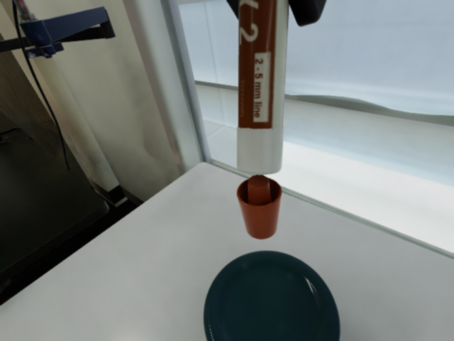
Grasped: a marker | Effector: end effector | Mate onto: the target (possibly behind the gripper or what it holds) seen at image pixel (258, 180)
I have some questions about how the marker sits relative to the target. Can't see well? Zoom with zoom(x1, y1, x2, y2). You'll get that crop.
zoom(180, 90, 300, 210)
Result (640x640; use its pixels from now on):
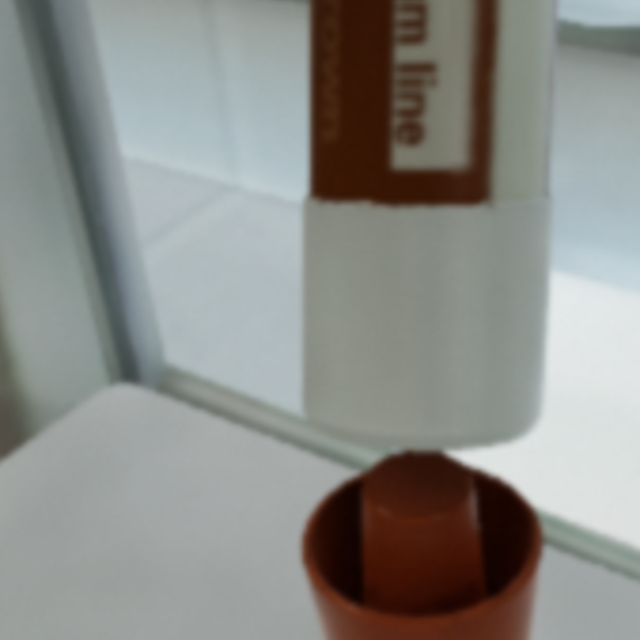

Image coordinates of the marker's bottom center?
(421, 422)

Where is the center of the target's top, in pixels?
(416, 482)

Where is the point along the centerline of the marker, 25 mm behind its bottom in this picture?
(428, 75)

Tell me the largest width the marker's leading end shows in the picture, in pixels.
239 px

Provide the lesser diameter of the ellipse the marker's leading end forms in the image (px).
59 px

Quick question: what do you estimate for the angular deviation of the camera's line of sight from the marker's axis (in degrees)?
76°

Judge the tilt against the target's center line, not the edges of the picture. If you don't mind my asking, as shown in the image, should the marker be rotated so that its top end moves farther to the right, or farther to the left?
Its top end should move 5° farther to the left.

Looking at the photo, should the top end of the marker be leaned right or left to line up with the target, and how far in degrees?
Left, 5°

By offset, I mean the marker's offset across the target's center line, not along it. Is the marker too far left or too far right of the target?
right

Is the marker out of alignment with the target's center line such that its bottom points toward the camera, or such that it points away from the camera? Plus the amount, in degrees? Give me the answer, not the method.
toward, 23°

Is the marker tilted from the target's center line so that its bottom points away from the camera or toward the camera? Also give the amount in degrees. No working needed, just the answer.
toward, 23°

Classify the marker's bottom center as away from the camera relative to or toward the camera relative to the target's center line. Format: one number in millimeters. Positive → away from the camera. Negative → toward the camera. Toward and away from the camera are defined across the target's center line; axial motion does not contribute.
+1.4

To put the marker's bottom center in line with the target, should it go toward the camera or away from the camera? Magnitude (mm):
toward, 1.4 mm
